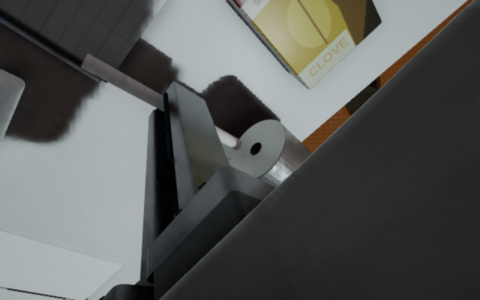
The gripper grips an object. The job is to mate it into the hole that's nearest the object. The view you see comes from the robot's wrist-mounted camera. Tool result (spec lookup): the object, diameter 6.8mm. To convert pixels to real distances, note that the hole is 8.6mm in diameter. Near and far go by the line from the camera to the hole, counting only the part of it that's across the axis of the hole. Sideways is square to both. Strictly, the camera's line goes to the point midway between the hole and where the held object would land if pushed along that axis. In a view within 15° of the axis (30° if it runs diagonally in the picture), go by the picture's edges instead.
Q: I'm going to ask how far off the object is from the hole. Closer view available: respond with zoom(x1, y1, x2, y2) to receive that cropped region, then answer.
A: zoom(180, 80, 280, 180)
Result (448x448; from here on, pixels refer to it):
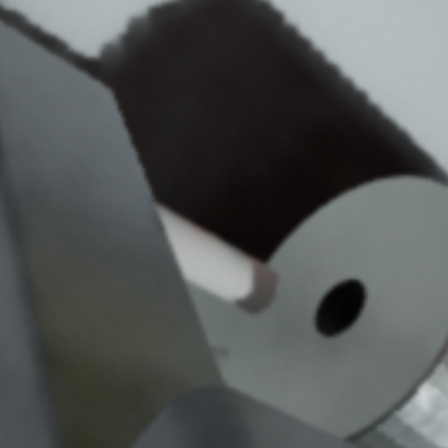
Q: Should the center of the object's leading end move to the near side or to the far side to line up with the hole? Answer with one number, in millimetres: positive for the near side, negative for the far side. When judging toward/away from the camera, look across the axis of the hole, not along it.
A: 9.3
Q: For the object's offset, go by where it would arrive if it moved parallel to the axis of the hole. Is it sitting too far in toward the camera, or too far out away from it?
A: Too far out away from it
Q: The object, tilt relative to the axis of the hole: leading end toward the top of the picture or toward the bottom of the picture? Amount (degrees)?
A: 6° up
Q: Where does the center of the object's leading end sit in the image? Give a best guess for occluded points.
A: (263, 292)
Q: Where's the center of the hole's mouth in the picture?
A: (340, 307)
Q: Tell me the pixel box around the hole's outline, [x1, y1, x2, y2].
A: [314, 279, 366, 336]
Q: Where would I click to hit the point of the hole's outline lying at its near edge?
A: (356, 319)
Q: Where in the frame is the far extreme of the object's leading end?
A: (253, 284)
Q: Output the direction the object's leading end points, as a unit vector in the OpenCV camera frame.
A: [0.73, 0.39, 0.55]
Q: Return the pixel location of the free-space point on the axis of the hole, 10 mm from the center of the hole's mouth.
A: (290, 269)
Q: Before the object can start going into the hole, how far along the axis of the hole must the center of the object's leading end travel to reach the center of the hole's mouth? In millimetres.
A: 5.0 mm
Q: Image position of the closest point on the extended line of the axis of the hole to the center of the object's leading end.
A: (315, 289)
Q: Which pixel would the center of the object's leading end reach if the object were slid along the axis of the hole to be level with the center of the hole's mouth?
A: (287, 310)
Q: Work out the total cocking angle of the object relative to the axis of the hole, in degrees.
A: 7
